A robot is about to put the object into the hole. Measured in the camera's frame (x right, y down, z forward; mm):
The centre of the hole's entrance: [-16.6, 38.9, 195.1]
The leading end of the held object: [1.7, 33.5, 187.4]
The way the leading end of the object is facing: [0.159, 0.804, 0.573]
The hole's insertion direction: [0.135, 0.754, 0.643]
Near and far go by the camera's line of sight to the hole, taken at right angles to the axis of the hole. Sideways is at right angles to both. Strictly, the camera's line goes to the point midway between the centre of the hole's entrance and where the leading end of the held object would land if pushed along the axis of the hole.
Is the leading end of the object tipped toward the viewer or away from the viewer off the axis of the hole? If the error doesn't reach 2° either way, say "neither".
Toward
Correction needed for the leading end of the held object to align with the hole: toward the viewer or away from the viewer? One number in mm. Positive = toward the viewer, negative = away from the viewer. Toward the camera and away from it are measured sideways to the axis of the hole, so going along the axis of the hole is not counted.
-6.6
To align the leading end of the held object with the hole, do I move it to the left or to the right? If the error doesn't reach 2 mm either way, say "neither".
Left
